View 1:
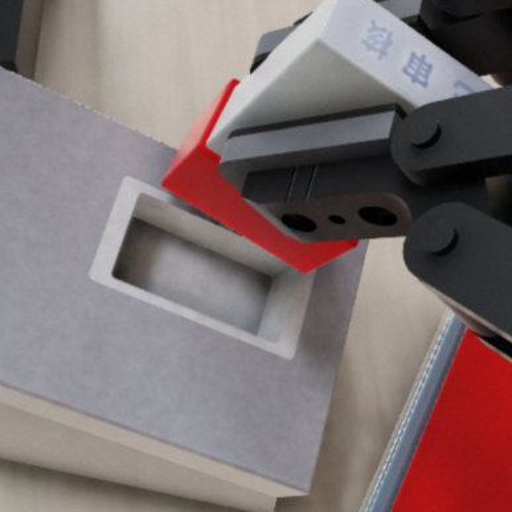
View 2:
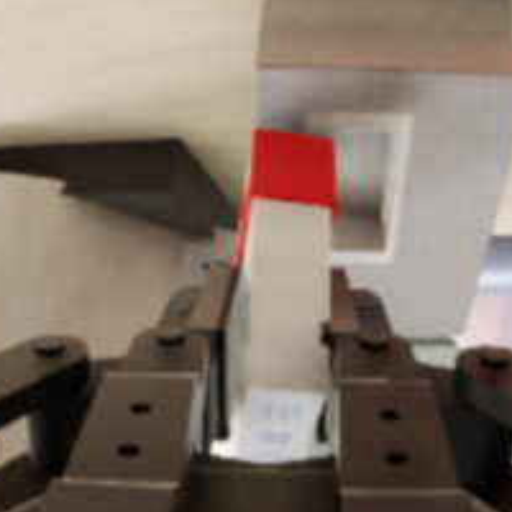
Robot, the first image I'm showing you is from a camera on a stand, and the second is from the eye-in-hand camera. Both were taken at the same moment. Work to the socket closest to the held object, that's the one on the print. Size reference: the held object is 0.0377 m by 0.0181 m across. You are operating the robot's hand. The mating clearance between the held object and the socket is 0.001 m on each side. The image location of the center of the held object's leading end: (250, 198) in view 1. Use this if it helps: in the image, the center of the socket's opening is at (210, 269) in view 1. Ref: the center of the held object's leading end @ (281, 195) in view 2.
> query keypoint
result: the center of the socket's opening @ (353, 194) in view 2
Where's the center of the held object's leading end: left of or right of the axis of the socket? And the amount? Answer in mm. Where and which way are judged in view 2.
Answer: 17.1 mm left
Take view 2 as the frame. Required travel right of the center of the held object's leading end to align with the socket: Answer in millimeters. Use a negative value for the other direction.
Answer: 17.1
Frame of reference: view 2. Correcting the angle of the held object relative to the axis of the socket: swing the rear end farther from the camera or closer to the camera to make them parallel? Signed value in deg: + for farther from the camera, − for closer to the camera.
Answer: -1
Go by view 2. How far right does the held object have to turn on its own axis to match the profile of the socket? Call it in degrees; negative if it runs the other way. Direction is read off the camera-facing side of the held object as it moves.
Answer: -9
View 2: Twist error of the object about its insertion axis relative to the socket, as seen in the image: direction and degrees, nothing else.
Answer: clockwise 9°
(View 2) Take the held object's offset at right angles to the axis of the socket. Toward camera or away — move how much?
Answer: 3.9 mm away from the camera.
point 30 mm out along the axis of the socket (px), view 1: (271, 229)
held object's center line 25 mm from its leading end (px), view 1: (302, 157)
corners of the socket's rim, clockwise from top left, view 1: (139, 190), (300, 262), (278, 345), (109, 276)
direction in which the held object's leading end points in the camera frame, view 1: [-0.43, 0.27, 0.86]
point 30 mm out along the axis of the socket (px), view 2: (361, 285)
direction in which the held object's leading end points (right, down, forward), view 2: [0.01, -0.68, 0.73]
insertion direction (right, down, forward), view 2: [0.00, -0.67, 0.74]
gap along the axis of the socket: 4.2 mm
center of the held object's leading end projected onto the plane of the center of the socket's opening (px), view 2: (282, 184)
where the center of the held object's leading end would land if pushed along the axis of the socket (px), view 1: (242, 203)
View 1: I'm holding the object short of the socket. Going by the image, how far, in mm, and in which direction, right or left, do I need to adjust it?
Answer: 7.4 mm, left
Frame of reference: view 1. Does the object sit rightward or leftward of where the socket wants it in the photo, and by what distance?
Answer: Rightward, 7.4 mm
